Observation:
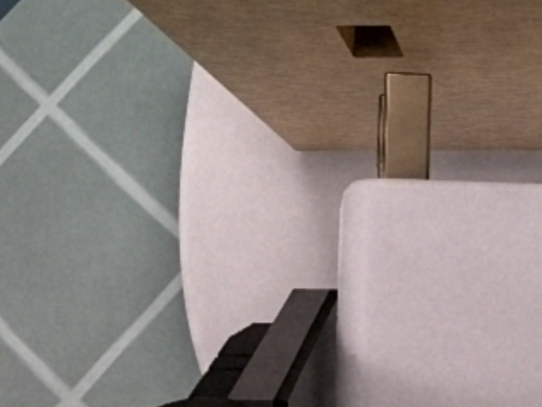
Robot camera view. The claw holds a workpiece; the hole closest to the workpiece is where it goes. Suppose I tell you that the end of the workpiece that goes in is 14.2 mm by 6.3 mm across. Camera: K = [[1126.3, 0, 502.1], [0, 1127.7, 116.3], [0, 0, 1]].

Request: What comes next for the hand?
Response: Twist the workpiece 12° counterclockwise, as seen from its tail end. Shift the workpiece 4.6 mm left and 8.5 mm to the near side. Then guide it straight in.
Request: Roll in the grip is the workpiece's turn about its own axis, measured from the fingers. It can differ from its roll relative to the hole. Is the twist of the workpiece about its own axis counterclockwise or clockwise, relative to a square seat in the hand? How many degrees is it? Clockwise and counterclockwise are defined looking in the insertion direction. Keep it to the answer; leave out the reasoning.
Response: 11° clockwise
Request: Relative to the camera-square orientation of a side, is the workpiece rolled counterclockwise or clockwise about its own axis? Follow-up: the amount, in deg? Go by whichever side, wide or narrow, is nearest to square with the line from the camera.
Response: 4° clockwise
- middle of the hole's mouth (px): (371, 42)
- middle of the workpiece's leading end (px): (404, 84)
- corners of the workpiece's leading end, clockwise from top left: (385, 70), (432, 72), (422, 97), (378, 95)
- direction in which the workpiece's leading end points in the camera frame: [0.01, -0.98, 0.22]
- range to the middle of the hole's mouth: 15.0 cm
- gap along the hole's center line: 3.5 mm
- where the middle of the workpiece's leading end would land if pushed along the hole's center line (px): (405, 60)
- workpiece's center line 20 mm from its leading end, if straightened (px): (401, 227)
